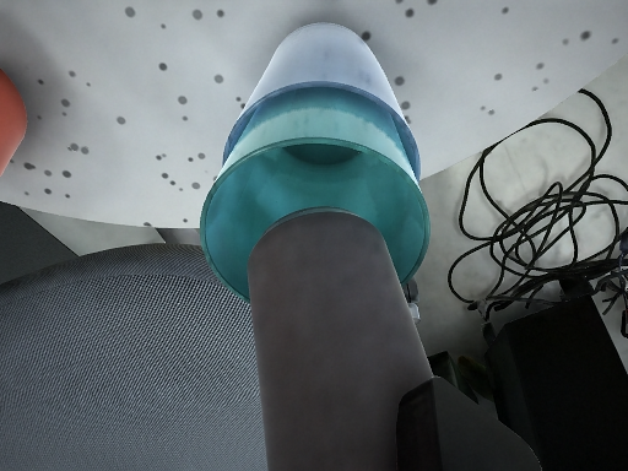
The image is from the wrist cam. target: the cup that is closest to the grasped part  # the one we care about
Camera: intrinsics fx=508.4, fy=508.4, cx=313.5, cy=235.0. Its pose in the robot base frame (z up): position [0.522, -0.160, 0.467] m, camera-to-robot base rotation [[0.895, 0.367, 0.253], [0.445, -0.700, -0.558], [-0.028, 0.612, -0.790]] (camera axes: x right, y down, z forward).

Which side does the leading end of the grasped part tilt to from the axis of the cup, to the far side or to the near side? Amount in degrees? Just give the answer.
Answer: 9 deg to the near side
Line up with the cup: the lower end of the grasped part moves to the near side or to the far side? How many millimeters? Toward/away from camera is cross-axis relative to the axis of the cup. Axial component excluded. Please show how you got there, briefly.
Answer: Leading end at (314, 248), cup at (314, 241)
Gap along the axis ≈ 3.2 mm
Pushed straight in, it lands at (314, 239)
Its miss has a component of 2.1 px to the near side
Scale that way ≈ 3.77 px/mm
Offset = 2.1 / 3.77 = 0.6 mm
Answer: 0.6 mm to the far side
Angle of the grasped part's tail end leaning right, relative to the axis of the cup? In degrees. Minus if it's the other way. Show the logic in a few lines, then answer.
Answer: Leading end at (314, 248)
30 mm back along its center line: (345, 384)
If it were straight, that would be at (309, 370)
The difference has a component of 37.8 px right
At about 6.27 px/mm, that's 37.8 / 6.27 = 6.0 mm
Its tail end leans asin(6.0 / 30) = 12° that way, so its leading end points left
Answer: 12
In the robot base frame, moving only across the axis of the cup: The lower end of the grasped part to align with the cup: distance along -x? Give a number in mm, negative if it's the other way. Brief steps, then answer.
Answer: Move right ≈ 0.0 mm, along [0.91, 0.42, 0.00]
Move to the far side ≈ 0.6 mm, along [0.42, -0.91, 0.00]
x: 0.0 × 0.91 + 0.6 × 0.42 = 0.3 mm
Answer: -0.3
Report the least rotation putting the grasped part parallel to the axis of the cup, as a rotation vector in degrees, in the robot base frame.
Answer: [-3, -14, 0]
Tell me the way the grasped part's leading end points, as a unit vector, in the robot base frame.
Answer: [-0.25, 0.05, -0.97]
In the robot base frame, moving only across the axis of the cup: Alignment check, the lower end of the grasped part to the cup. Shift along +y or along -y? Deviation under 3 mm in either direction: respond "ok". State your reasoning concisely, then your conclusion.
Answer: Move right ≈ 0.0 mm, along [0.91, 0.42, 0.00]
Move to the far side ≈ 0.6 mm, along [0.42, -0.91, 0.00]
y: 0.0 × 0.42 + 0.6 × -0.91 = -0.5 mm
Answer: ok
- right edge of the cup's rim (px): (424, 246)
